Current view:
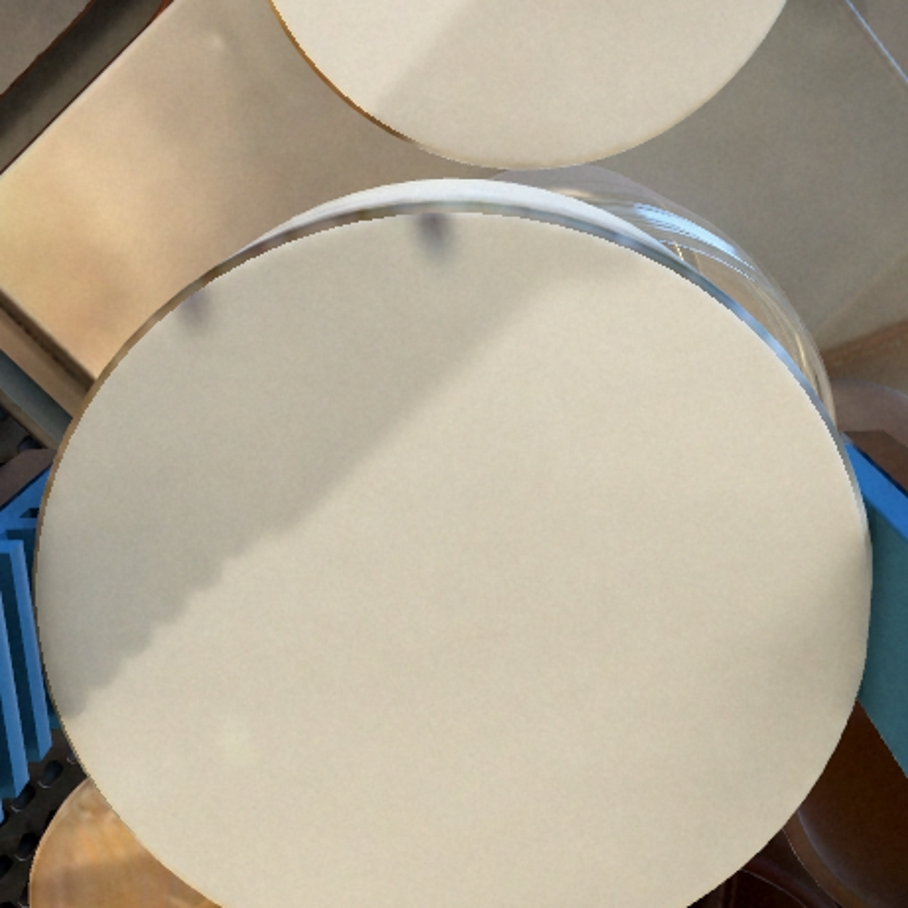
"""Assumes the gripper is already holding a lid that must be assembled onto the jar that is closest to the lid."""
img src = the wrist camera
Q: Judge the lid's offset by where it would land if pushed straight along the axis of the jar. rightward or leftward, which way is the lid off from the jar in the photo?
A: leftward
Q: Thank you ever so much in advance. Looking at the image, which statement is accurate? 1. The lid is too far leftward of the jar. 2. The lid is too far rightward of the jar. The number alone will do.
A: 1
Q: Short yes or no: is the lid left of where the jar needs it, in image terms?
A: Yes
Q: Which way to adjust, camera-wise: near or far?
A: Far.
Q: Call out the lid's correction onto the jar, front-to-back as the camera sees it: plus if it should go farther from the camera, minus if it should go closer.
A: +9.3 mm
